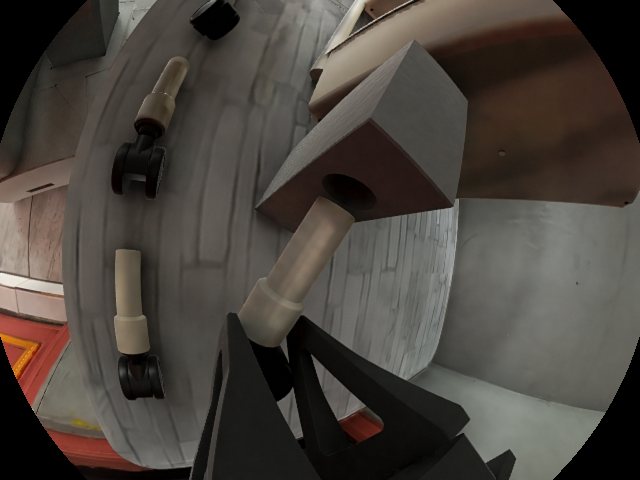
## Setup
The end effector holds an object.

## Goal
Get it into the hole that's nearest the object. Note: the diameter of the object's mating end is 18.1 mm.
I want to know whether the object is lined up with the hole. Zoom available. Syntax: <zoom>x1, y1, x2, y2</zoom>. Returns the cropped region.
<zoom>200, 70, 480, 350</zoom>
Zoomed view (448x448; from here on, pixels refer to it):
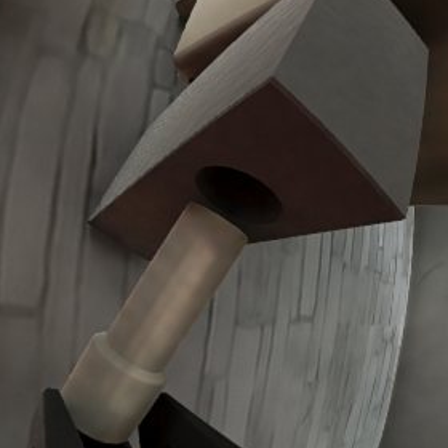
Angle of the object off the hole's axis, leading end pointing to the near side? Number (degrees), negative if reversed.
16
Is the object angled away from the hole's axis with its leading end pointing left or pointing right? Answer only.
right
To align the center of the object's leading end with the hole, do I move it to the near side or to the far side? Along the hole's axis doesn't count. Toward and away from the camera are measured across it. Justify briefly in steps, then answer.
Leading end at (219, 220), hole at (238, 197)
Gap along the axis ≈ 3.6 mm
Pushed straight in, it lands at (225, 207)
Its miss has a component of 15.0 px to the far side
Scale that way ≈ 2.04 px/mm
Offset = 15.0 / 2.04 = 7.4 mm
Answer: near side
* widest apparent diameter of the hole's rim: 96 px
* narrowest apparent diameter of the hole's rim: 45 px
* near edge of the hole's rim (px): (249, 174)
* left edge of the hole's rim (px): (194, 176)
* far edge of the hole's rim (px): (229, 214)
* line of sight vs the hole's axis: 62 degrees
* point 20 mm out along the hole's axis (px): (196, 281)
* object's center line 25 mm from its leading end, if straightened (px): (168, 321)
